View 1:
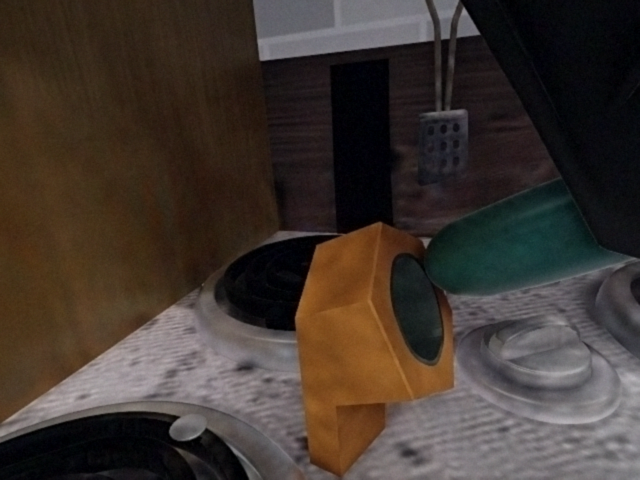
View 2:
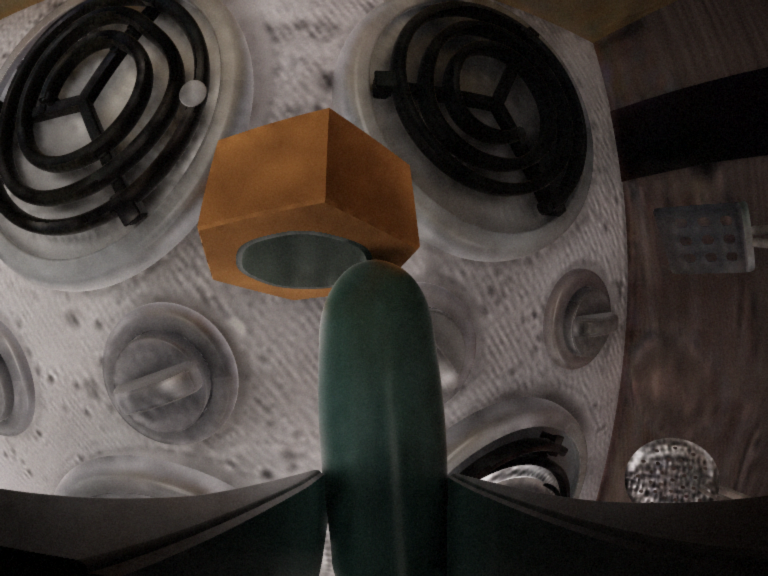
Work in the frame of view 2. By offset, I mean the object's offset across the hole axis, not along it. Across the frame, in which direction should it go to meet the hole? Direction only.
left
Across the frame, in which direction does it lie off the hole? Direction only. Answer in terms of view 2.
right
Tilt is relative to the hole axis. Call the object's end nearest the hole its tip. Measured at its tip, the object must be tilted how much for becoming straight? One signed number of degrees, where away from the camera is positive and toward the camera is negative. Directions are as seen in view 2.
-4°
